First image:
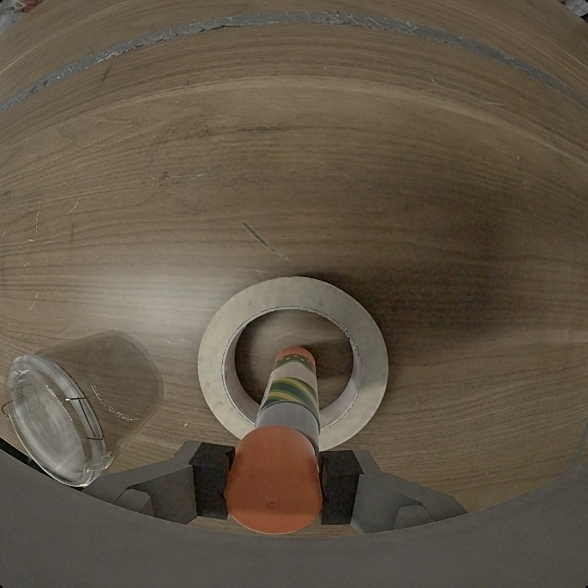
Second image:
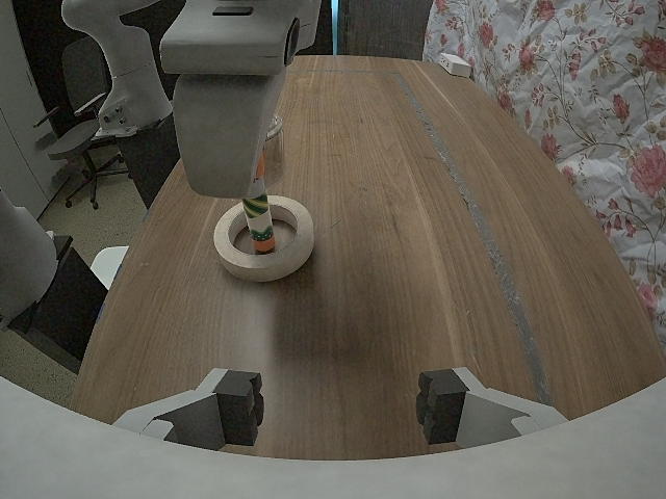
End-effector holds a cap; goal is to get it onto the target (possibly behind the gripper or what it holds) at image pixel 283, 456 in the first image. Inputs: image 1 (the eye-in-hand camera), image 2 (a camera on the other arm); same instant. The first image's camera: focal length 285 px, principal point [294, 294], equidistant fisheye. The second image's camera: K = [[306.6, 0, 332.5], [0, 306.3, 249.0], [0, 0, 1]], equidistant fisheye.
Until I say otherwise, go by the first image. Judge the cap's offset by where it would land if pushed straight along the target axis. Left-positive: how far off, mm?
3 mm
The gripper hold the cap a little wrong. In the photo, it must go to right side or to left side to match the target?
Right side
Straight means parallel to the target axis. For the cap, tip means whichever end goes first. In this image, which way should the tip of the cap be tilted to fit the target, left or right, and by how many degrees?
Right, 3.1 degrees
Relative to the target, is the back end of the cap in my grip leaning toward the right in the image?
Yes
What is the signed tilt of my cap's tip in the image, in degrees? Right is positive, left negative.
-3.1°
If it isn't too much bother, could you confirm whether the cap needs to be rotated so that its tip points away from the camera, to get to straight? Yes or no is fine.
No
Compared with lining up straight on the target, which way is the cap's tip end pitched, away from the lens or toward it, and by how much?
Away from the lens, 5.6°
